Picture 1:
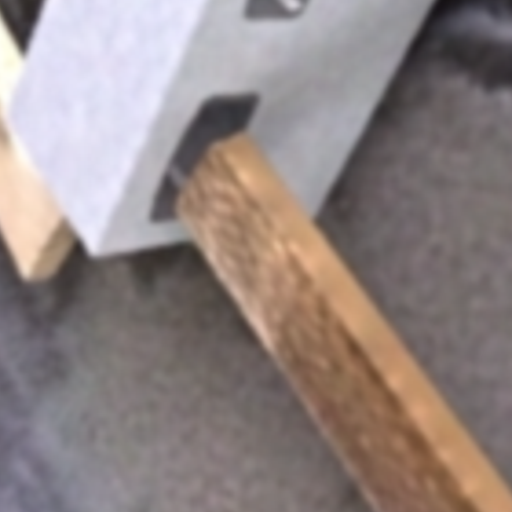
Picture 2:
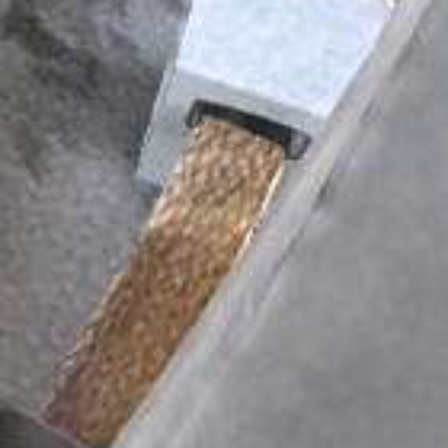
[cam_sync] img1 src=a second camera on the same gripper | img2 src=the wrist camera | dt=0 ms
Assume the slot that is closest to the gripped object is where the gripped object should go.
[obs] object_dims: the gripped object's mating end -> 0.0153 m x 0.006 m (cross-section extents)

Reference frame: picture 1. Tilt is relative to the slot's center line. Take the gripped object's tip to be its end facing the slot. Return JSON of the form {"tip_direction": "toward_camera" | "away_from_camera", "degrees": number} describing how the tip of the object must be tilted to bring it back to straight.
{"tip_direction": "away_from_camera", "degrees": 14}

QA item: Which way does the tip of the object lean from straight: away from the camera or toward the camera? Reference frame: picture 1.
The tip leans 14° toward the camera.

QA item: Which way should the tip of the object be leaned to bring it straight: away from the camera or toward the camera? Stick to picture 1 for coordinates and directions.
The tip should be leaned 14° away from the camera.

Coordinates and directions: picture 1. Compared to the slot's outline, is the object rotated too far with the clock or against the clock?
against
